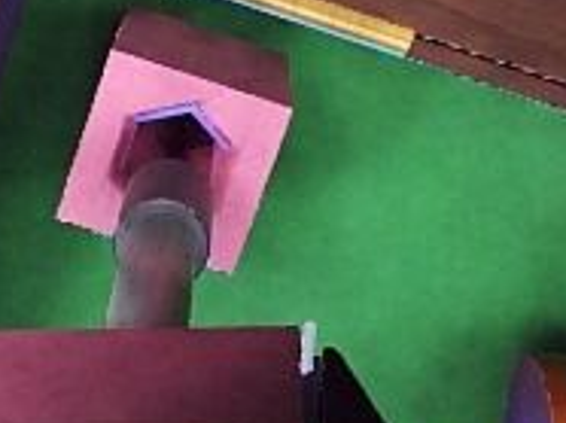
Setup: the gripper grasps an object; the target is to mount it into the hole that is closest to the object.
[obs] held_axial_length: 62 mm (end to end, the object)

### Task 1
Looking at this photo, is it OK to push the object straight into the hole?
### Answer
Yes. It's lined up and straight, so guide it straight in.
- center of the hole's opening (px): (173, 165)
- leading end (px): (169, 199)
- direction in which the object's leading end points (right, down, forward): [0.02, -0.21, 0.98]
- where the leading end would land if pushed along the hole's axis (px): (175, 165)
